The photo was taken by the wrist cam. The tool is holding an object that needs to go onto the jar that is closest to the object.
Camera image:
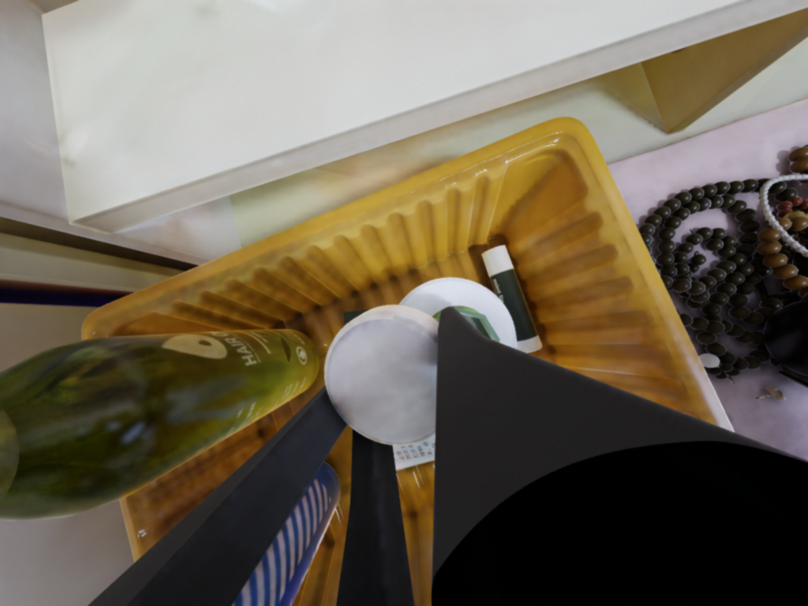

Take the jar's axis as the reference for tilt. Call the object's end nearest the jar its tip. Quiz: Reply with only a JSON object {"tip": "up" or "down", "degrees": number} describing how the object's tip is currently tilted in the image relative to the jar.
{"tip": "up", "degrees": 13}

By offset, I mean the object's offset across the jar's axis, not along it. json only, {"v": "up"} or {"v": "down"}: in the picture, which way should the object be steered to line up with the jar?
{"v": "up"}

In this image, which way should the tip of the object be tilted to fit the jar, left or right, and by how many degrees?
Left, 8 degrees

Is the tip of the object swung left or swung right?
It's swung right.

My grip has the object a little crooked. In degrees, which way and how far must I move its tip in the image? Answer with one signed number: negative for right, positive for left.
8°

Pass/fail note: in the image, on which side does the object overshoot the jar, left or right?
Left

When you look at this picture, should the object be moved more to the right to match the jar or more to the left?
right

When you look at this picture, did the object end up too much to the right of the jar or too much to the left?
left
